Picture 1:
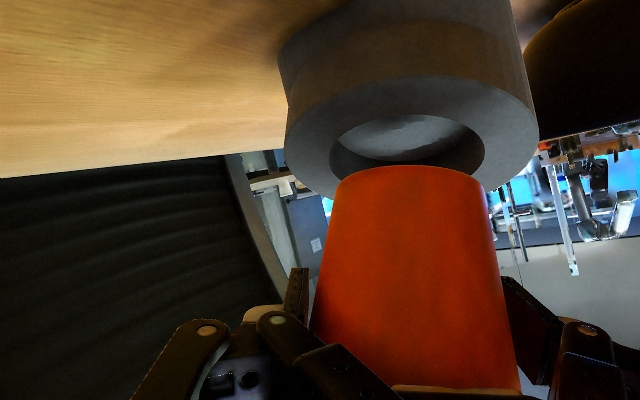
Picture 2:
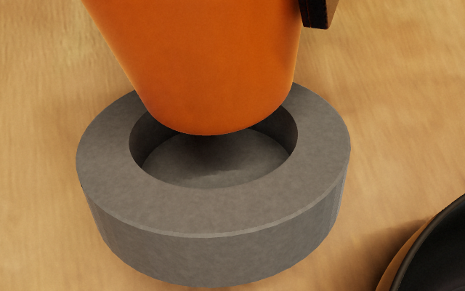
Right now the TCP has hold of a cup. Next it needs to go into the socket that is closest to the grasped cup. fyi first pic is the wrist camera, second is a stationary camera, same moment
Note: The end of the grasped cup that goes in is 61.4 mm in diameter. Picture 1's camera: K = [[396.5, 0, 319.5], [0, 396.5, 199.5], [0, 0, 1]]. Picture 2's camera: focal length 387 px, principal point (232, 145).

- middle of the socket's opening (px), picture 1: (403, 162)
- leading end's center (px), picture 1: (407, 185)
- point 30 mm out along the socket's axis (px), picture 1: (406, 226)
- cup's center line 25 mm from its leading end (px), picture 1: (406, 247)
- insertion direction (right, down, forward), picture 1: [0.06, -0.90, 0.43]
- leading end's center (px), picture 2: (218, 86)
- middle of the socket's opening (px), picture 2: (213, 130)
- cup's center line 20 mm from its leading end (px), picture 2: (209, 41)
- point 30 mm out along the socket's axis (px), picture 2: (207, 59)
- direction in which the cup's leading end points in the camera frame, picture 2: [0.12, 0.66, 0.74]
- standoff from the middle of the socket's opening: 15 mm
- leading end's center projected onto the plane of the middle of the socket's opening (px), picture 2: (220, 119)
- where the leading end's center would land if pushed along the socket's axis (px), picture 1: (405, 152)
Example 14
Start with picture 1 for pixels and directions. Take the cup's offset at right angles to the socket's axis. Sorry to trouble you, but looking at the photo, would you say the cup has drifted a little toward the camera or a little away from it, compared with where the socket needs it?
toward
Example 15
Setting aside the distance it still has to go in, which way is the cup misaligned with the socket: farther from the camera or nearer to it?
Nearer
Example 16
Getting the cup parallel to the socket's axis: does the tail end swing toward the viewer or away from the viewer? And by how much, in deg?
11.4° toward
